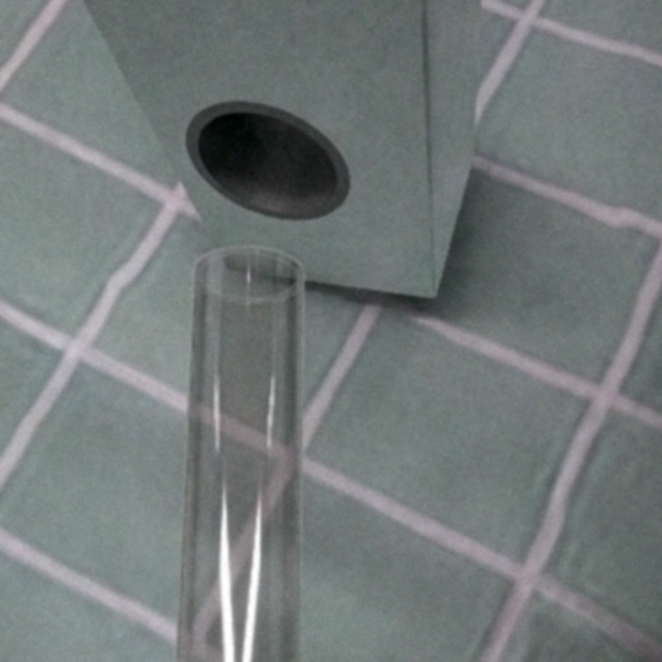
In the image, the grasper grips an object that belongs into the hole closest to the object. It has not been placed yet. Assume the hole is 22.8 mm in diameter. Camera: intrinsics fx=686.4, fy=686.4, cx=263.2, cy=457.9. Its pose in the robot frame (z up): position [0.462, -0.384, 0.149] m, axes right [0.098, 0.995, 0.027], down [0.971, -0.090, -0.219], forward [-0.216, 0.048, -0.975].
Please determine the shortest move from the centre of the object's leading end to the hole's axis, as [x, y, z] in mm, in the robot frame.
[-0.3, -0.6, 12.9]
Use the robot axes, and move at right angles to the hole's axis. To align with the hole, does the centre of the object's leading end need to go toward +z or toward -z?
+z
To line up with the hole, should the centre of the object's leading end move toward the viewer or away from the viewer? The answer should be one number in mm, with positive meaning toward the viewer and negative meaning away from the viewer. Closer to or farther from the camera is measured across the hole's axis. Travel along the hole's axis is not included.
13
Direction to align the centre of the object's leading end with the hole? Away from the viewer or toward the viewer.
Toward
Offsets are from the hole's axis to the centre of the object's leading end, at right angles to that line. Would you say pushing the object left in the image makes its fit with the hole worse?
No
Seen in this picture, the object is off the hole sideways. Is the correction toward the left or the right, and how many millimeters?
Toward the left, 3 mm
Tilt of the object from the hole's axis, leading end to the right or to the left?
Left
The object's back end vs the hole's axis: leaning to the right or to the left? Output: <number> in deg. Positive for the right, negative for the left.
16
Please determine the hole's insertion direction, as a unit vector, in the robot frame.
[-0.92, 0.38, 0.00]
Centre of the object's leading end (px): [248, 273]
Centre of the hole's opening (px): [267, 167]
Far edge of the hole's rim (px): [254, 205]
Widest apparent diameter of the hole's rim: 147 px
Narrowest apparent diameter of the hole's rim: 89 px
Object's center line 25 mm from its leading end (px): [244, 413]
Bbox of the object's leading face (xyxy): [191, 243, 305, 299]
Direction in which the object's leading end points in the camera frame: [0.02, -0.97, 0.22]
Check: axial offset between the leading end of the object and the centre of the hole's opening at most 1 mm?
No
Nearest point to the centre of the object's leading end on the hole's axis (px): [244, 232]
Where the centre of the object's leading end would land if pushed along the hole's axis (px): [268, 214]
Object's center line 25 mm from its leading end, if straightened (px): [203, 407]
